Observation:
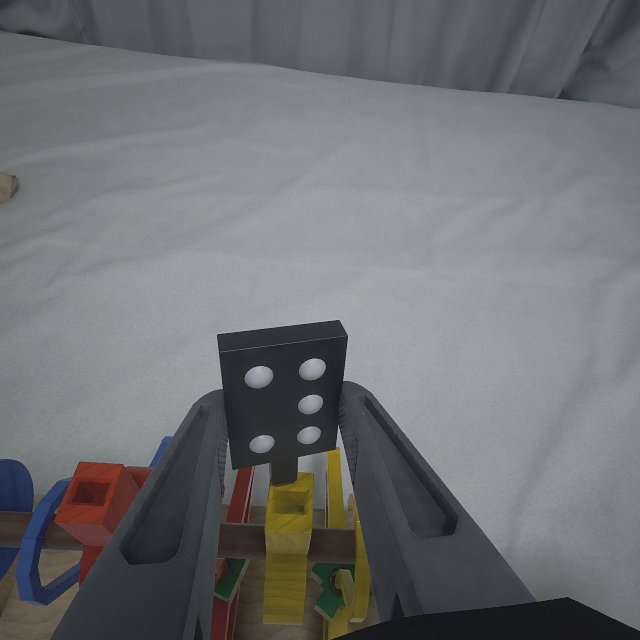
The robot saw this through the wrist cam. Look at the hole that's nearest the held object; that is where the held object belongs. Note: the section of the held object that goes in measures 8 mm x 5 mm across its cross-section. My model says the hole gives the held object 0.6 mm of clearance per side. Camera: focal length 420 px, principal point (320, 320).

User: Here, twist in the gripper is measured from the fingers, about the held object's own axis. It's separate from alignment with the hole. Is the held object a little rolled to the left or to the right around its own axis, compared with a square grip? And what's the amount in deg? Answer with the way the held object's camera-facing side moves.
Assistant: 9 degrees right
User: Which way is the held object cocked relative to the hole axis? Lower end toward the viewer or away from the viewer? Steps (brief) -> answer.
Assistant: If it were straight, the held object would be seen about 21° from end-on
It's seen about 34° from end-on
Its rear end leans 34 - 21 = 13° away from the viewer, so its lower end points toward the viewer
Answer: toward
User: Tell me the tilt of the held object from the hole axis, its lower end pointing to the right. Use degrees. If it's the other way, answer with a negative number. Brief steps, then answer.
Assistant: Lower end at (283, 481)
50 mm back along its center line: (283, 357)
If it were straight, that would be at (284, 396)
The difference has a component of 3.0 px to the left
At about 4.31 px/mm, that's 3.0 / 4.31 = 0.7 mm
Its rear end leans asin(0.7 / 50) = 1° that way, so its lower end points to the right
Answer: 1
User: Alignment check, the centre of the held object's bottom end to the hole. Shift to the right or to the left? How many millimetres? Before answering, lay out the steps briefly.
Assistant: Lower end at (283, 481), hole at (290, 500)
Gap along the axis ≈ 2.4 mm
Pushed straight in, it lands at (283, 484)
Its miss has a component of 7.6 px to the left
Scale that way ≈ 3.22 px/mm
Offset = 7.6 / 3.22 = 2.4 mm
Answer: 2.4 mm right
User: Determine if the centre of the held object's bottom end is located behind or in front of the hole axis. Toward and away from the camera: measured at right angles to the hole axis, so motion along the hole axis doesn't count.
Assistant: behind
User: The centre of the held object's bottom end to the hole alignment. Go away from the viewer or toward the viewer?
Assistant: toward
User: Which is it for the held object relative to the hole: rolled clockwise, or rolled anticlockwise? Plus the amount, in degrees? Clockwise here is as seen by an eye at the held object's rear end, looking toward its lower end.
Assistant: 16 degrees anticlockwise
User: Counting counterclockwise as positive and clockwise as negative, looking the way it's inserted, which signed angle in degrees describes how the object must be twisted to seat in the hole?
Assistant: -16°
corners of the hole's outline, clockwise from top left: (275, 487), (307, 489), (306, 513), (272, 511)
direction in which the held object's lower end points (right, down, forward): [-0.05, 0.82, 0.57]
